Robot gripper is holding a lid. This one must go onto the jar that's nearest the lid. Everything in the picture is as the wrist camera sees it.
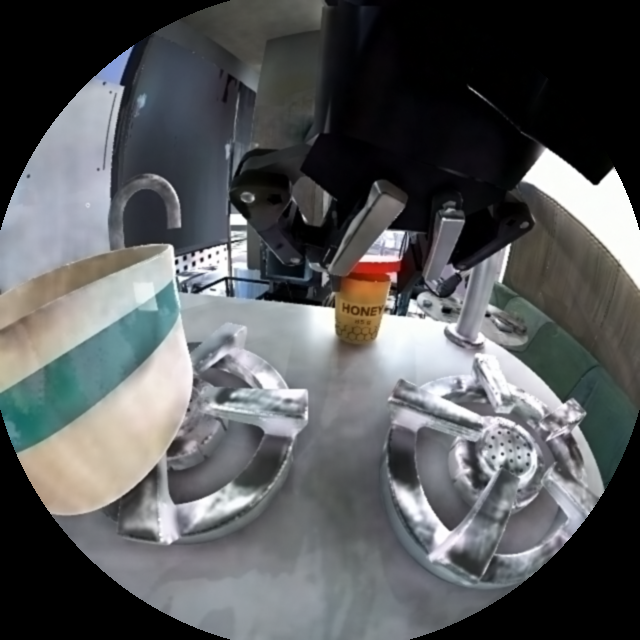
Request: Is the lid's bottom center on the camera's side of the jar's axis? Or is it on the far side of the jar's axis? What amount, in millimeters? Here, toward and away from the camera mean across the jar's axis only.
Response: Hard to tell from this view: somewhere between 11.0 mm to the camera's side and 3.0 mm to the far side. I'd look again from closer, or from another side.

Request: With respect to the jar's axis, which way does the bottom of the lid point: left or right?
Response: Right

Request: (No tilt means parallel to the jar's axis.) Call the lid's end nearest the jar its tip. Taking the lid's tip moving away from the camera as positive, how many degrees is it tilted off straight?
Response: -3°
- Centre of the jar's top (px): [363, 273]
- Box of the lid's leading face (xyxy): [335, 263, 400, 273]
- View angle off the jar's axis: 77°
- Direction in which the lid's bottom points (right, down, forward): [0.03, 0.93, 0.37]
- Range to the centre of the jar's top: 18.0 cm
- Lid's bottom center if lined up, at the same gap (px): [364, 267]
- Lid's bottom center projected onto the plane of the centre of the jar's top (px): [367, 274]
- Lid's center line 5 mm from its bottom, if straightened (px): [369, 261]
